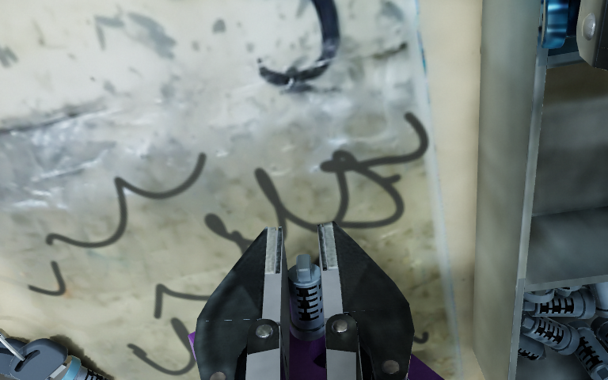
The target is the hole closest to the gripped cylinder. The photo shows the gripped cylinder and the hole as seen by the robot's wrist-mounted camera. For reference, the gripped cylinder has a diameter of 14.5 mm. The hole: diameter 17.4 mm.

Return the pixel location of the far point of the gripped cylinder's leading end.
[307, 312]
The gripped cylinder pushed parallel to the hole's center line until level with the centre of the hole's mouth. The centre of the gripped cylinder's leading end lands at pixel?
[310, 342]
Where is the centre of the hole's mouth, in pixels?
[331, 349]
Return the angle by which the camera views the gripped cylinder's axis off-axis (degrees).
44
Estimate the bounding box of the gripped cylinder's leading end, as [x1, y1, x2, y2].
[289, 312, 328, 341]
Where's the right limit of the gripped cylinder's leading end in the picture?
[328, 324]
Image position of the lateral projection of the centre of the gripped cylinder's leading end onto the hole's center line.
[330, 334]
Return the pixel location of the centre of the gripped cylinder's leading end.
[309, 326]
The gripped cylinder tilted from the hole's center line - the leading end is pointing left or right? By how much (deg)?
1° left
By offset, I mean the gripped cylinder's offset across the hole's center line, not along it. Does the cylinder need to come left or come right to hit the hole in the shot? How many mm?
Right, 8 mm
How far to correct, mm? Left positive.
-8 mm
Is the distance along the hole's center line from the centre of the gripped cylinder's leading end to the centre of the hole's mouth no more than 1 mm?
no
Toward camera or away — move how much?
5 mm toward the camera.
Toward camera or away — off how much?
5 mm away from the camera.
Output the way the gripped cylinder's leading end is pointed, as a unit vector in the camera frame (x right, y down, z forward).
[0.07, 0.88, 0.48]
